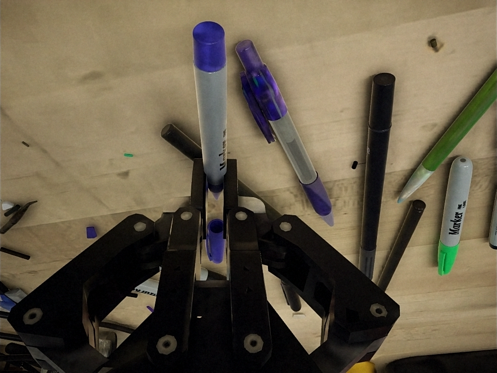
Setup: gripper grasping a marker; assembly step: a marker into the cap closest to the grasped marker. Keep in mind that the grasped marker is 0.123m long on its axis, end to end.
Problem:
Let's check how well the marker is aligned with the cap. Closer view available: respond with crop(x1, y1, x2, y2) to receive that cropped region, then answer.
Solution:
crop(170, 140, 280, 250)
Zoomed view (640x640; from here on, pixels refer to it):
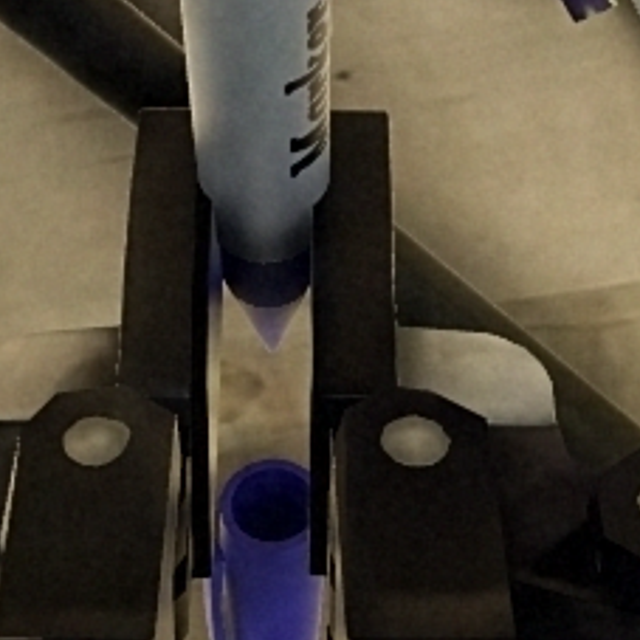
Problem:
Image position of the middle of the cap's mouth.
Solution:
[272, 504]
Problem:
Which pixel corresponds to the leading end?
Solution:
[272, 348]
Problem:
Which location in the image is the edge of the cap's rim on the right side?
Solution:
[315, 503]
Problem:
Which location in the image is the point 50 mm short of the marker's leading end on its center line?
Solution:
[260, 104]
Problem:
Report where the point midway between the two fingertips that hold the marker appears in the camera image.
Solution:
[266, 195]
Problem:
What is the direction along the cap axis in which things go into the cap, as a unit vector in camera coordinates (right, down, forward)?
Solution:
[-0.06, 0.58, 0.81]
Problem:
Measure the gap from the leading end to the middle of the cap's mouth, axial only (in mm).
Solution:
28.8 mm
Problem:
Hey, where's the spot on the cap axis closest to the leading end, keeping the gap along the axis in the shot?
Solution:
[270, 364]
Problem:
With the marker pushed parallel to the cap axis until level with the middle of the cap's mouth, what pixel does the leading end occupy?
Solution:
[275, 490]
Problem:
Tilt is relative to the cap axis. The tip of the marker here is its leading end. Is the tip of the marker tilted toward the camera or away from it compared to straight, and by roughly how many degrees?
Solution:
Away from the camera, 10°
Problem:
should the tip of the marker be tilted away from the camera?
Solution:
no
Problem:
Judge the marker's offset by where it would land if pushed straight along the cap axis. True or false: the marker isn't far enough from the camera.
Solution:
False
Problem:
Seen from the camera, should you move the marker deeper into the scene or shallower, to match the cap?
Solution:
Shallower
